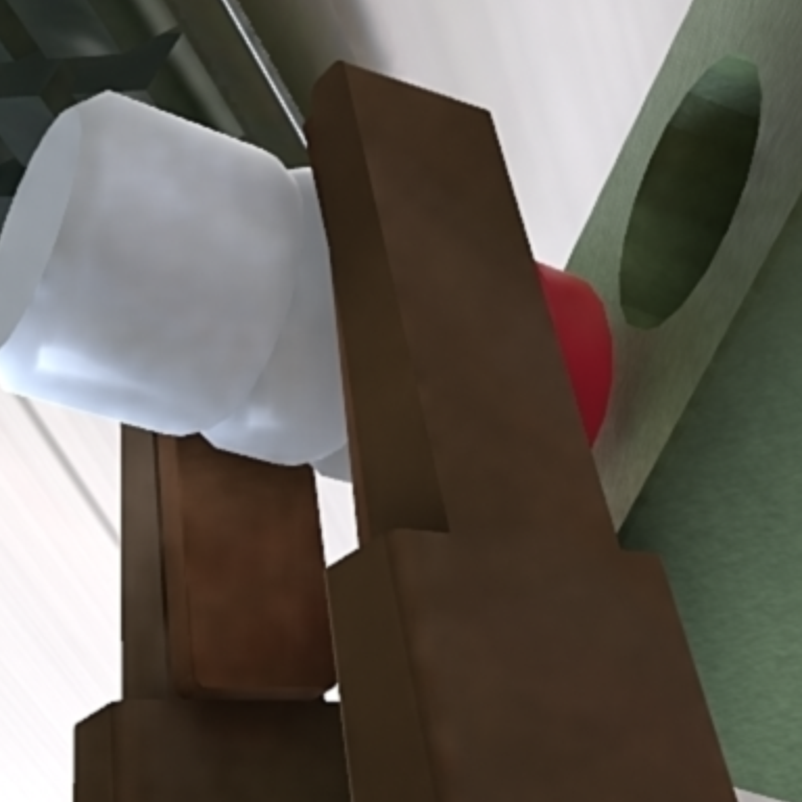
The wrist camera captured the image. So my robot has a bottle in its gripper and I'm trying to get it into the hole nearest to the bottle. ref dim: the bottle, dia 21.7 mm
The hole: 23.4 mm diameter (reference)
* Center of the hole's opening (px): x=684, y=191
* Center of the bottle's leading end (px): x=540, y=396
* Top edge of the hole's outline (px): x=734, y=52
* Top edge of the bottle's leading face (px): x=584, y=278
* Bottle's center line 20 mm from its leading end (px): x=332, y=328
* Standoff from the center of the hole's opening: 4 mm
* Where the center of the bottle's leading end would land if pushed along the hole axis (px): x=583, y=410
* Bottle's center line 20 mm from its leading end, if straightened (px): x=314, y=320
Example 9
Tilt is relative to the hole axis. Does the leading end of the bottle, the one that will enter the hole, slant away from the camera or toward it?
away
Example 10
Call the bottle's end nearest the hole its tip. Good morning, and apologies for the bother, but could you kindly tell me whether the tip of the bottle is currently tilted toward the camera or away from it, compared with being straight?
Away
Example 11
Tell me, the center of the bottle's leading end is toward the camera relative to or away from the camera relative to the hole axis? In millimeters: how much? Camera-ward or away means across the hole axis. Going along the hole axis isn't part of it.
5 mm away
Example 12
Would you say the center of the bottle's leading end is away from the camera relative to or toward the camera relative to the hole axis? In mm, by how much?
5 mm away
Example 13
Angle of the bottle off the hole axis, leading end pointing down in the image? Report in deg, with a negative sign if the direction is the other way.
1.0
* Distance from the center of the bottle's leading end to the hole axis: 20 mm
